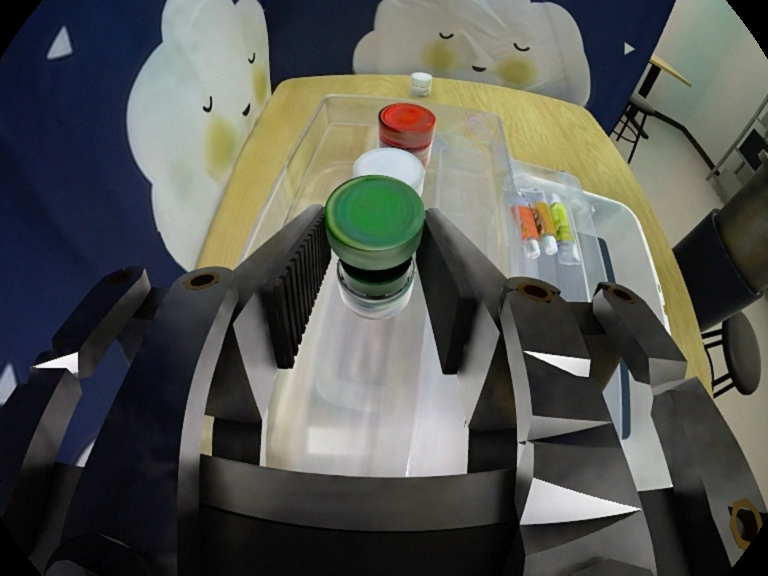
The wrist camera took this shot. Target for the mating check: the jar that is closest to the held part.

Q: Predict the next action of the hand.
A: Move the held part 3 mm closer to the camera. Then push it straight on.
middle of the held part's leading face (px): (374,229)
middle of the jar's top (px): (375,252)
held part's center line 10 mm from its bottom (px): (374,211)
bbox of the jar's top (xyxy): [339, 224, 412, 285]
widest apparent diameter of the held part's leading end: 94 px
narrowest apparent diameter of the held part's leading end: 75 px
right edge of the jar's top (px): (412,252)
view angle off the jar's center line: 33 deg
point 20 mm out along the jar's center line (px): (375,219)
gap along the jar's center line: 11 mm
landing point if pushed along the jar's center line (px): (374,247)
